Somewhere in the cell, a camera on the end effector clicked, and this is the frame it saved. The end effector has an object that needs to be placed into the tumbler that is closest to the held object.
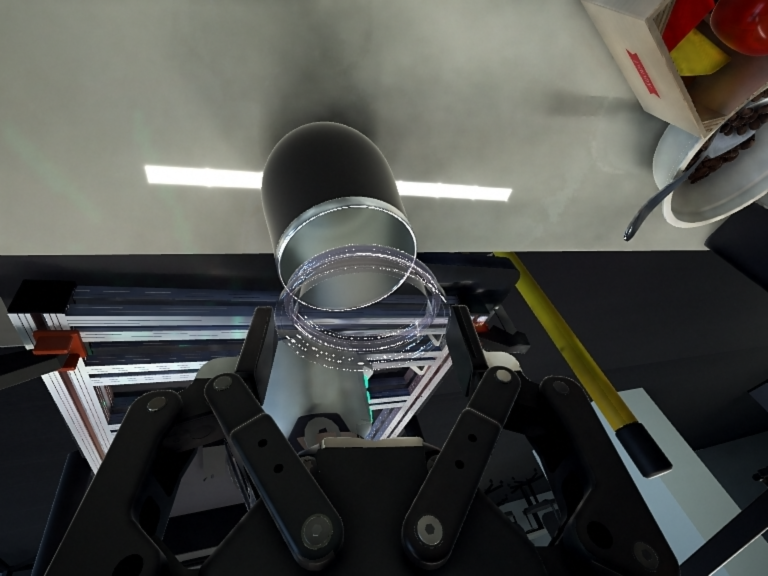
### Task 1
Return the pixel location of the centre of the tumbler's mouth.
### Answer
(350, 264)

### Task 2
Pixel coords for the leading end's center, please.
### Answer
(363, 298)

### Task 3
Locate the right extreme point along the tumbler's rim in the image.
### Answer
(414, 246)

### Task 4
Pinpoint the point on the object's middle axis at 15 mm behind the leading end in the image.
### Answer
(363, 323)

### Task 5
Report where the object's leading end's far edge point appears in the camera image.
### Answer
(374, 338)

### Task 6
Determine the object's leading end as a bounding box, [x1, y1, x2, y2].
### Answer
[289, 243, 435, 339]

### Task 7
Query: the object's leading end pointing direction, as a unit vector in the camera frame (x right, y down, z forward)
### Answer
[-0.05, -0.74, 0.67]

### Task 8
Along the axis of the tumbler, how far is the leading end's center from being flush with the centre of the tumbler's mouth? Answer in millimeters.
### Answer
33.6 mm

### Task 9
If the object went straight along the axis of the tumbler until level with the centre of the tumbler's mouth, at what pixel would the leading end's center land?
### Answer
(349, 252)

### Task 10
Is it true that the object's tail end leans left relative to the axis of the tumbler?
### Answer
Yes

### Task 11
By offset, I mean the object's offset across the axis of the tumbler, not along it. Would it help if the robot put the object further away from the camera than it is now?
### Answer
Yes

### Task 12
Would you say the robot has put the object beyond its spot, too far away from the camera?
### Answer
No
